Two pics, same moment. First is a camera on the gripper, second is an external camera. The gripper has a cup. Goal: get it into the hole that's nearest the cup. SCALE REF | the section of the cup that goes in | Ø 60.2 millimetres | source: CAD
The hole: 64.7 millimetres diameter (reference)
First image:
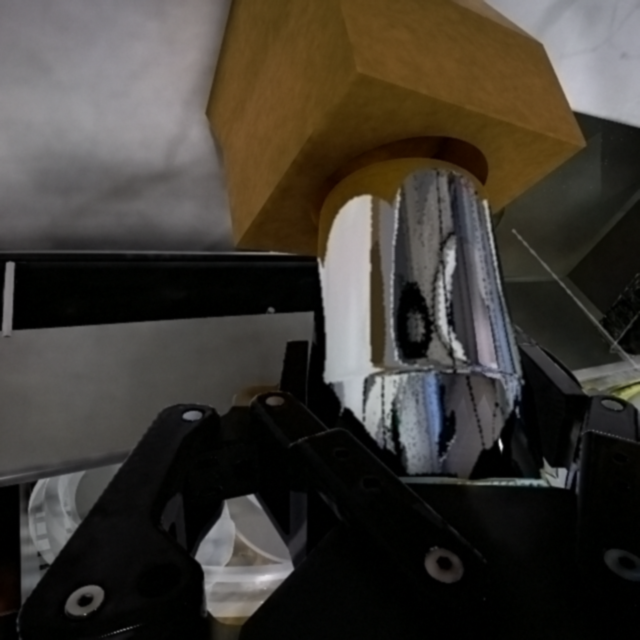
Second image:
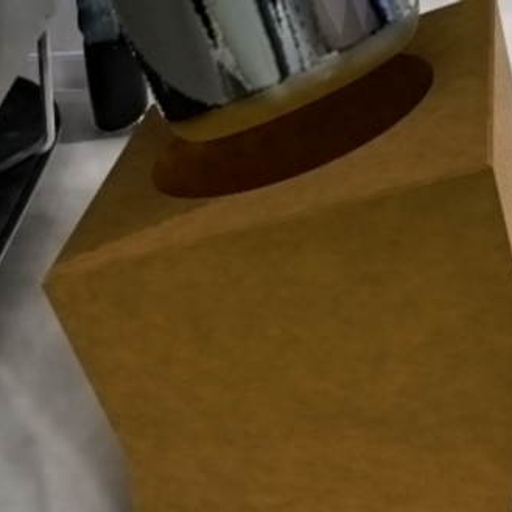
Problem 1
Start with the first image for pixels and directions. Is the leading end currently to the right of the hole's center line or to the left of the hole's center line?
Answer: Right

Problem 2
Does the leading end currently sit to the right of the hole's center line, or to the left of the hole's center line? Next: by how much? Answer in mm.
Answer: Right, 0.7 mm

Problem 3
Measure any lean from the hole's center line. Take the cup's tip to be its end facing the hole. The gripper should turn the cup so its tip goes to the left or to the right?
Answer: So the tip goes to the left.

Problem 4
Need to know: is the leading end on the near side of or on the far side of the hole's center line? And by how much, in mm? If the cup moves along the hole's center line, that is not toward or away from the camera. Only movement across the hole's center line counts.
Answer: Near side, 4.7 mm

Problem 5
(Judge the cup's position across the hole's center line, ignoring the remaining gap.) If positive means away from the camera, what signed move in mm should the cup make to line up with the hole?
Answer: +4.7 mm
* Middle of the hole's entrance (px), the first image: [398, 198]
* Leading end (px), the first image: [401, 203]
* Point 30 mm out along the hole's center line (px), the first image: [417, 271]
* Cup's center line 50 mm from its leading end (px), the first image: [410, 338]
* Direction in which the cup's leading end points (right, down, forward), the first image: [0.01, -0.94, 0.35]
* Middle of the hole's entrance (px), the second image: [285, 122]
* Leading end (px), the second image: [296, 90]
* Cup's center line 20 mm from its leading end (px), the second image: [263, 2]
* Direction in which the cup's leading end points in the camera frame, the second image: [0.43, 0.83, 0.35]
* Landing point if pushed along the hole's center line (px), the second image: [303, 112]
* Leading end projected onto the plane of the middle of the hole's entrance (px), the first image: [398, 191]

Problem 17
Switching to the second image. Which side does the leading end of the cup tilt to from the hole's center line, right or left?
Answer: Right

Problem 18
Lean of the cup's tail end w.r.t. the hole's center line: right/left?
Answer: Left

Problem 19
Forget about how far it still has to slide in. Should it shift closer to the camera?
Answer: Yes

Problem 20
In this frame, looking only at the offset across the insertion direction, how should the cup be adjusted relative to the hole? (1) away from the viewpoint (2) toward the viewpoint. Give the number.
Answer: 2
